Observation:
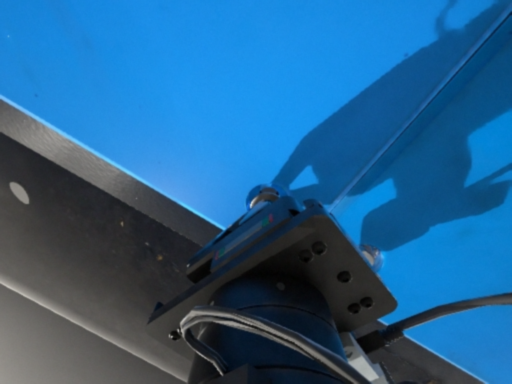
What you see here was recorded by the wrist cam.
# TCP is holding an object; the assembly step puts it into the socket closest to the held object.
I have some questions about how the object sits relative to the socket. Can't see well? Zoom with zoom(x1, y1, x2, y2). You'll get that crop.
zoom(210, 160, 310, 260)
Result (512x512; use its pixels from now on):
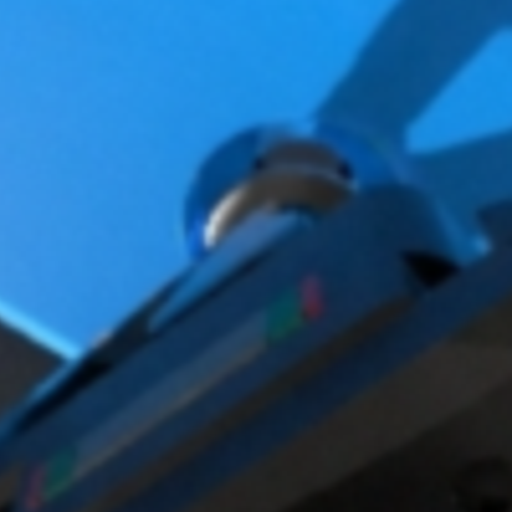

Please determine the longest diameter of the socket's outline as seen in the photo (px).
226

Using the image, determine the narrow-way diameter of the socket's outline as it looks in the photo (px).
202

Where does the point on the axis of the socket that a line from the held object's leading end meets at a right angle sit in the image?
[294, 241]

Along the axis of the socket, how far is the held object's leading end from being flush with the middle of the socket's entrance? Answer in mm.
5.9 mm

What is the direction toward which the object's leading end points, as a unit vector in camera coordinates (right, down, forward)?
[0.09, -0.50, 0.86]

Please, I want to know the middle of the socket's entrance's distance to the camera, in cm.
19.5 cm

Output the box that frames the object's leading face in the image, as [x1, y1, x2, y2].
[208, 163, 382, 309]

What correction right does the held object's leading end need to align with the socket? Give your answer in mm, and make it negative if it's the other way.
-0.1

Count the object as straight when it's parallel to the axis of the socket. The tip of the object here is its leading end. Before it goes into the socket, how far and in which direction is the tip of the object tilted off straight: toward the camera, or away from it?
7° toward the camera

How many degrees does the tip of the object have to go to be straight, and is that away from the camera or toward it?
7°, away from the camera

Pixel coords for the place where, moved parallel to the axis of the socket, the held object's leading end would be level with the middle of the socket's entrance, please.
[297, 224]

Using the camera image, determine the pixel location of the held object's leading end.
[294, 239]

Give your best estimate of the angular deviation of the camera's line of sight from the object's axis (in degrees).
34

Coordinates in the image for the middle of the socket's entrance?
[296, 226]

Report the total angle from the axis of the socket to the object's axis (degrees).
7
